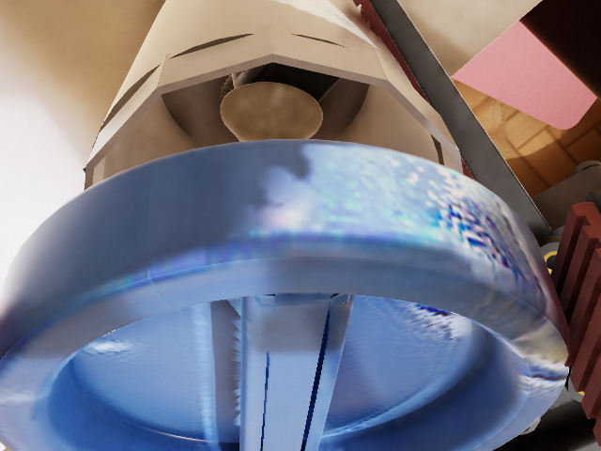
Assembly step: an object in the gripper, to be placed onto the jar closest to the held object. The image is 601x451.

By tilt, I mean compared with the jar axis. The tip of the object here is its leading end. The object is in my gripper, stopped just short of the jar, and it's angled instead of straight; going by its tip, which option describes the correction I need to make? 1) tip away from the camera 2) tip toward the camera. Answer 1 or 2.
1

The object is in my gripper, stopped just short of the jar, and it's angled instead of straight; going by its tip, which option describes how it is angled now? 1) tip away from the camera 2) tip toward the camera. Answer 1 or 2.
2

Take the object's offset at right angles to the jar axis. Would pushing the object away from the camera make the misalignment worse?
No

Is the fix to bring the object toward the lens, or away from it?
Away from the lens, 1 mm.

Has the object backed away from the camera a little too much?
No
